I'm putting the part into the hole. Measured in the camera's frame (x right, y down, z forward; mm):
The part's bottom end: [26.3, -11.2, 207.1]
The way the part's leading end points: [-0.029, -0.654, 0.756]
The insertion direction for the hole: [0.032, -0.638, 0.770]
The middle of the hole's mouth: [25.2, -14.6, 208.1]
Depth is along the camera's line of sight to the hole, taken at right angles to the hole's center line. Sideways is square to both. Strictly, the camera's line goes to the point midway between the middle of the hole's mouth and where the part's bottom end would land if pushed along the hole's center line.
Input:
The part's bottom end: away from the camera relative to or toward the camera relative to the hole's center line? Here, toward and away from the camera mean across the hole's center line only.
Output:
away
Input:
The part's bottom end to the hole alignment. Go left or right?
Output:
left
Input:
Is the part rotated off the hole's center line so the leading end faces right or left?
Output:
left
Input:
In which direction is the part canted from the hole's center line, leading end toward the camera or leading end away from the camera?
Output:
toward
